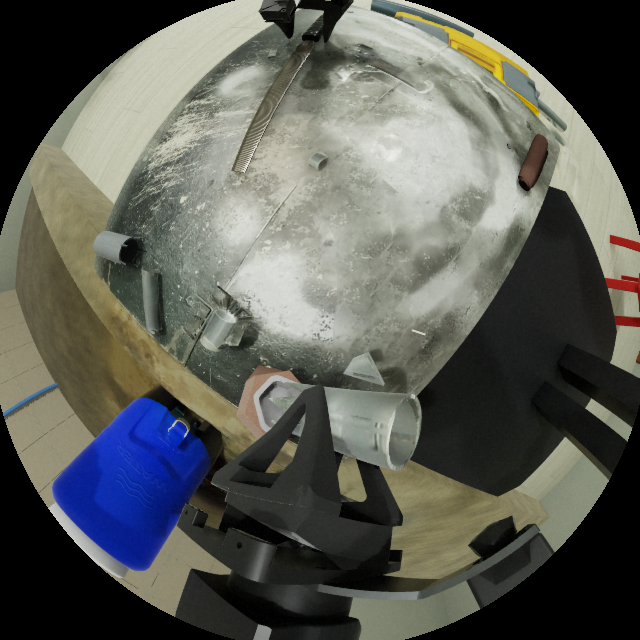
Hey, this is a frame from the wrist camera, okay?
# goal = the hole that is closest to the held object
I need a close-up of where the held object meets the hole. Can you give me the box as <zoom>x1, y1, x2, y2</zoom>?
<zoom>200, 290, 420, 510</zoom>
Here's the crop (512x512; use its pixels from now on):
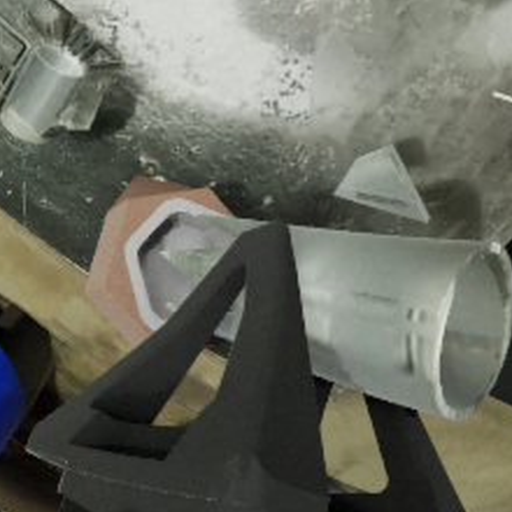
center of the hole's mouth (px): (189,269)
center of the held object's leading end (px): (200,267)
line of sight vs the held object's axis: 32.5°
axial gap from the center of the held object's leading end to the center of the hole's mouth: 8.1 mm
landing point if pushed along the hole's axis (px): (190,269)
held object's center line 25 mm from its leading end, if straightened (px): (234,257)

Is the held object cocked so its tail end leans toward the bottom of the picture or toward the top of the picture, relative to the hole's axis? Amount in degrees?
17.2° down

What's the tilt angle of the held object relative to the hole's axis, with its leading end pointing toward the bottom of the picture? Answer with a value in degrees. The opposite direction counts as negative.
-17.2
